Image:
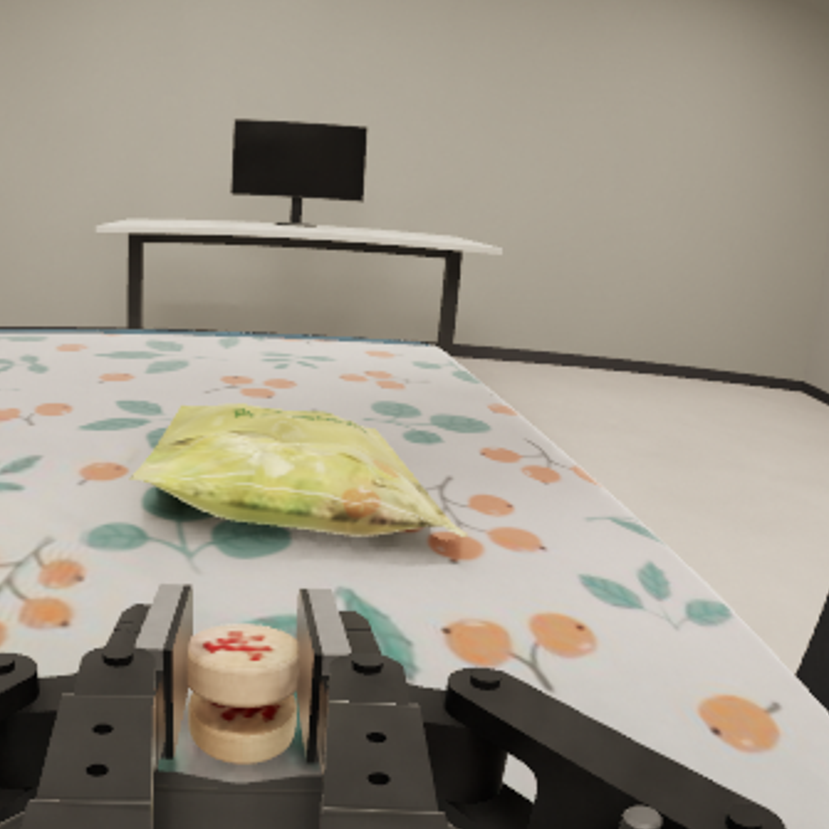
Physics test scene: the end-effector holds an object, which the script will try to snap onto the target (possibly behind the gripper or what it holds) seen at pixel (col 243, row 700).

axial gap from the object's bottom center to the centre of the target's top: 8.8 mm
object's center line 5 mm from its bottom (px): x=243, y=662
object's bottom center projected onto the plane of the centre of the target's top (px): x=241, y=714
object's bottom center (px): x=242, y=683

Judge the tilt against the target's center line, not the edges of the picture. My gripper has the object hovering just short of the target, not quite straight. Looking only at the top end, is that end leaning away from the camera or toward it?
Away from the camera.
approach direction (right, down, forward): [-0.05, 0.93, 0.36]

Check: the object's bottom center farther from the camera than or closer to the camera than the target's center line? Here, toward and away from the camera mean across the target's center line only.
closer

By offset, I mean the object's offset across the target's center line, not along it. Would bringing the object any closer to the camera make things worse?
Yes
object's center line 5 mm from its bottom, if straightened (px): x=243, y=665
